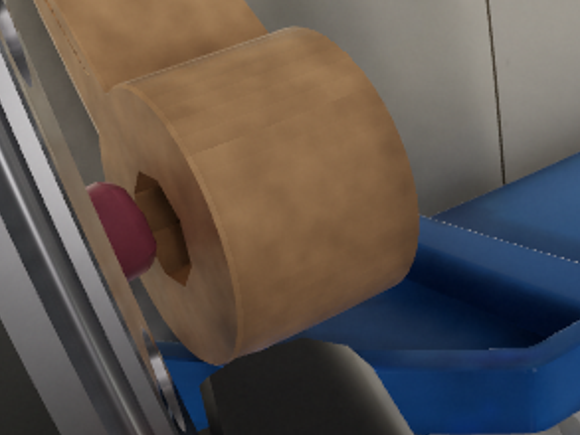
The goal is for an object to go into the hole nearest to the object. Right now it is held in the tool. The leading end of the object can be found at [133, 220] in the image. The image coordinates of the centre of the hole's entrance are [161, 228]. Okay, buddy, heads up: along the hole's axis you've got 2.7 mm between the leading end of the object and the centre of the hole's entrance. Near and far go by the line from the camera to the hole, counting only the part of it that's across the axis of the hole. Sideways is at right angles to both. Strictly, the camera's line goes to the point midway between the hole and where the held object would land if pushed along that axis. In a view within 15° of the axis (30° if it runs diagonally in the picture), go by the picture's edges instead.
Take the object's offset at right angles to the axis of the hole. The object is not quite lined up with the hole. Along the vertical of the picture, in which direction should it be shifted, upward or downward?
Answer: Downward
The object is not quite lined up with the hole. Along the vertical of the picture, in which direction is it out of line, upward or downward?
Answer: Upward
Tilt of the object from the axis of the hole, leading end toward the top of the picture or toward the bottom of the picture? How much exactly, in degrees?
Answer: 9 degrees up
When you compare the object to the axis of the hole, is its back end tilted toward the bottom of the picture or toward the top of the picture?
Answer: Down
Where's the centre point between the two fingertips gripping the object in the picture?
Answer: [26, 260]
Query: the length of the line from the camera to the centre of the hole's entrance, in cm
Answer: 13.9 cm
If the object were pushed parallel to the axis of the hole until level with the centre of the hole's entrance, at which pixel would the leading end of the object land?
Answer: [151, 213]
